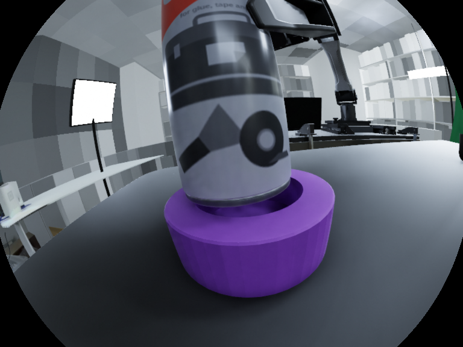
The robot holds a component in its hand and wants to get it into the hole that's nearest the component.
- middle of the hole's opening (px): (247, 188)
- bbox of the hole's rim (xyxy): [193, 173, 303, 217]
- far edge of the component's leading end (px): (237, 171)
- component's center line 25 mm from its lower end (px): (229, 132)
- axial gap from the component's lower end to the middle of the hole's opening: 3.0 mm
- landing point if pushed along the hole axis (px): (238, 189)
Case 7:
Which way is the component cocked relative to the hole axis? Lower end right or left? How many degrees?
1° right
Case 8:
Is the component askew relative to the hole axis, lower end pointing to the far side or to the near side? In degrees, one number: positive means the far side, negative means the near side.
-1
